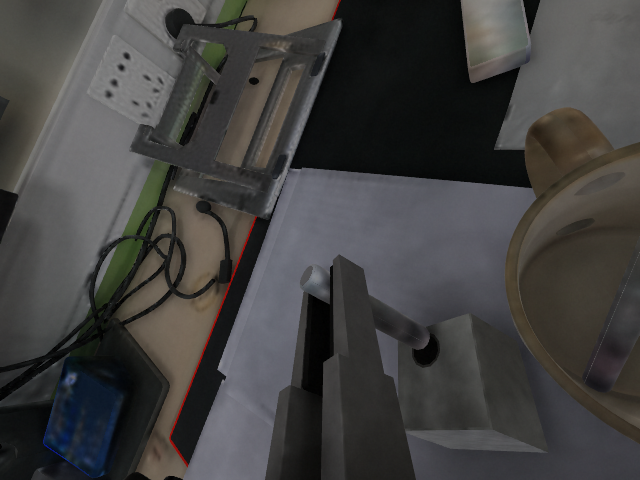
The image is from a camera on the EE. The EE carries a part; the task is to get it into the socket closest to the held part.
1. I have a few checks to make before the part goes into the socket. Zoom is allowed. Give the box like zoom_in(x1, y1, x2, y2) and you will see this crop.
zoom_in(350, 260, 480, 390)
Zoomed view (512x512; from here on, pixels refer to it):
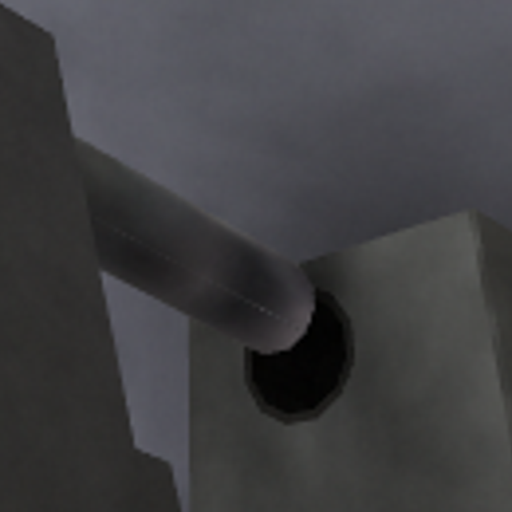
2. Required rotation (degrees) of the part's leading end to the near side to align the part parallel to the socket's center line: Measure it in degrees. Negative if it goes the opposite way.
0
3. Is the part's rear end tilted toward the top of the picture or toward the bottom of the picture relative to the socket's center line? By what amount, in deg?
1 deg up
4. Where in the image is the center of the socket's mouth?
(296, 352)
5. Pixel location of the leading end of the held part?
(279, 309)
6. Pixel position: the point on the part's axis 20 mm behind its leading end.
(161, 244)
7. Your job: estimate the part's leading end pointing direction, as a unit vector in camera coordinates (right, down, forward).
[0.80, 0.49, 0.34]
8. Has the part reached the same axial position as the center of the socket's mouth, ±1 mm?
no
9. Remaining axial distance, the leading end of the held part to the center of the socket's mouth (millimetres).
5 mm
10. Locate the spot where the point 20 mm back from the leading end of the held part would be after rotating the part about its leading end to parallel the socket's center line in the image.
(159, 247)
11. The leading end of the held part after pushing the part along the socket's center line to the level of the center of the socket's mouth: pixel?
(308, 324)
